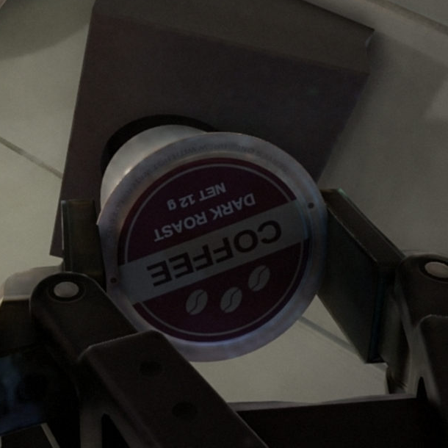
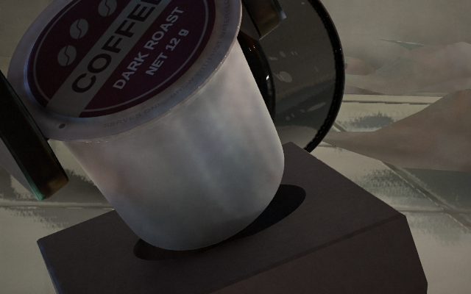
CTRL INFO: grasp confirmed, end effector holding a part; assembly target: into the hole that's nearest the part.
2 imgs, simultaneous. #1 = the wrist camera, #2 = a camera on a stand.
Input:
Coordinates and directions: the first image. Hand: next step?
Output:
Tilt the part's tail end 14 degrees left and 28 degrees away from the camera, pivoting on its leading end. Move the part 0.9 mm away from the camera. Then slide it straight in.
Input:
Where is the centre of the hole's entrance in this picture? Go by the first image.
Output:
(171, 173)
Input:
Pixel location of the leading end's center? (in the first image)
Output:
(169, 192)
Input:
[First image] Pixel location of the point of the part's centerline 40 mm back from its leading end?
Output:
(206, 243)
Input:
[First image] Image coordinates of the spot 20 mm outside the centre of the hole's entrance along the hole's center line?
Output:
(162, 223)
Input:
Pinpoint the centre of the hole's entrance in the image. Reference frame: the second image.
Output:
(219, 221)
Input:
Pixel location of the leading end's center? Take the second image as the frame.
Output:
(205, 185)
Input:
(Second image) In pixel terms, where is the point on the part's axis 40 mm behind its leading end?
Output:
(132, 60)
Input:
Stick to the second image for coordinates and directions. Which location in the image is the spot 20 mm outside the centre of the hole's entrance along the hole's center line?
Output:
(189, 137)
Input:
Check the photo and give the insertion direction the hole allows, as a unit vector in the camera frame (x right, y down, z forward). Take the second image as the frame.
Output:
[0.32, 0.92, 0.22]
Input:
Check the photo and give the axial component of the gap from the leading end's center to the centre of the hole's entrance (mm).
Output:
8.9 mm
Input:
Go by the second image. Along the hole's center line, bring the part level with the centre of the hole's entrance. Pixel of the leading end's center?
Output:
(219, 222)
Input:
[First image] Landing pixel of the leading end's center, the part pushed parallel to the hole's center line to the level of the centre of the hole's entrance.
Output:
(172, 171)
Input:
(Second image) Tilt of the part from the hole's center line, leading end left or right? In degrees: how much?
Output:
Right, 8 degrees
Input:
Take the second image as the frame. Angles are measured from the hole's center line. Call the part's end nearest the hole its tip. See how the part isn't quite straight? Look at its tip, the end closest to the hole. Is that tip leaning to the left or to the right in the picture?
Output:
Right
